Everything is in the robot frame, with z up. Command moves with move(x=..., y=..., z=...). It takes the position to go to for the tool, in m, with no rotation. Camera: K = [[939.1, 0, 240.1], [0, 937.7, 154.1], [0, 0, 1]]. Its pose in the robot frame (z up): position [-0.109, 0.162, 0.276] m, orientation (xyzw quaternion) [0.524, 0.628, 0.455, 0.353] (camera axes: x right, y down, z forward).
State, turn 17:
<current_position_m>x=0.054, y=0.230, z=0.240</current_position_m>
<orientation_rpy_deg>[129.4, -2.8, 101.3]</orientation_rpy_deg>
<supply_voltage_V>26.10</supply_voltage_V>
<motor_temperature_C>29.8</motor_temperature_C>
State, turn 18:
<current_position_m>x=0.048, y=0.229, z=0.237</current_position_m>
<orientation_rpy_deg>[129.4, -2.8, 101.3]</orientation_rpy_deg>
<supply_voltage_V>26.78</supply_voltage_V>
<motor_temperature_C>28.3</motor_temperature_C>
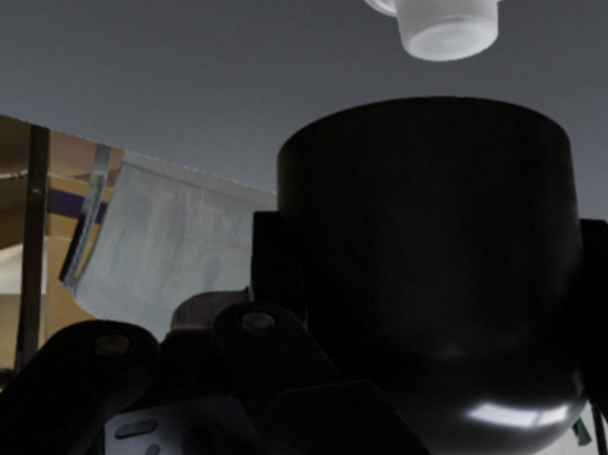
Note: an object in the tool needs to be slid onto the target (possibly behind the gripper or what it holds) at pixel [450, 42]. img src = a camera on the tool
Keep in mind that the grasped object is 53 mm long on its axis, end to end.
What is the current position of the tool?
x=0.048, y=0.229, z=0.237

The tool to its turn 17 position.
move(x=0.054, y=0.230, z=0.240)

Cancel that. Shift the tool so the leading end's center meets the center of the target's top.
move(x=0.044, y=0.236, z=0.215)
